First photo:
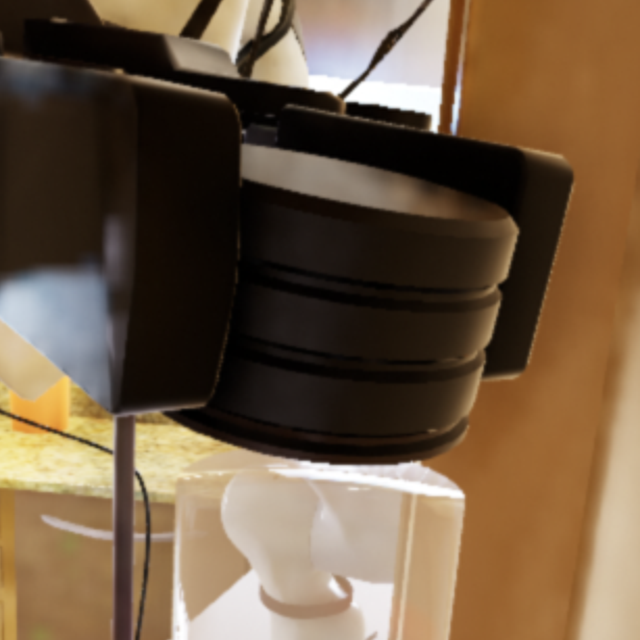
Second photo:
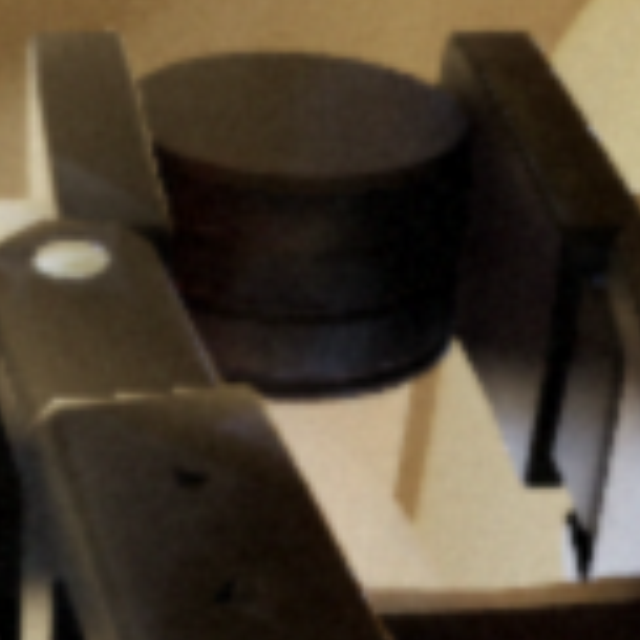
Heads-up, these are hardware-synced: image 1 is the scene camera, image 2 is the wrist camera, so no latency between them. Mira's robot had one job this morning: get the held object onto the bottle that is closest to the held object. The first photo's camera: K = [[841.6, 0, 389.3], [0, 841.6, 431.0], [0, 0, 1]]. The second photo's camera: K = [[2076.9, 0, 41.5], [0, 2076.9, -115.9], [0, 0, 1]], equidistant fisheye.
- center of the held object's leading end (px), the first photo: (304, 392)
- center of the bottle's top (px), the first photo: (322, 485)
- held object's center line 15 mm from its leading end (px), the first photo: (333, 224)
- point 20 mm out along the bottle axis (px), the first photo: (340, 253)
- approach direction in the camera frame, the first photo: [-0.09, 0.96, 0.25]
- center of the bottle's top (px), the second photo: (270, 357)
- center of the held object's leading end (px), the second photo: (279, 318)
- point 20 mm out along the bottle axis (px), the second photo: (289, 166)
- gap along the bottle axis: 0.7 cm
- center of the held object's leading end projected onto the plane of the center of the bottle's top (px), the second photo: (272, 387)
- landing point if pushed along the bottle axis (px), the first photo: (299, 471)

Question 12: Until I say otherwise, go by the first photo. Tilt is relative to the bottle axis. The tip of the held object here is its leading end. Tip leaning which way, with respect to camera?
Away from the camera.

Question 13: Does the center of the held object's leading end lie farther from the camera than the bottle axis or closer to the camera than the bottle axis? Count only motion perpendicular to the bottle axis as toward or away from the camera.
farther

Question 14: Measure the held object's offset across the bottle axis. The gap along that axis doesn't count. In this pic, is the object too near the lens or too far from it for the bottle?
Too far

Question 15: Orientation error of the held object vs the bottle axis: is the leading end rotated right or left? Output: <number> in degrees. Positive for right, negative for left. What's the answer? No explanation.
-6

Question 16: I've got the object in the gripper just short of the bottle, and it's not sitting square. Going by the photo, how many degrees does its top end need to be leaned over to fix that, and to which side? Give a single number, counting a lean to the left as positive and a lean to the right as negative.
6°

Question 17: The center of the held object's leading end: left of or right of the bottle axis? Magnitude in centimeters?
left, 0.2 cm
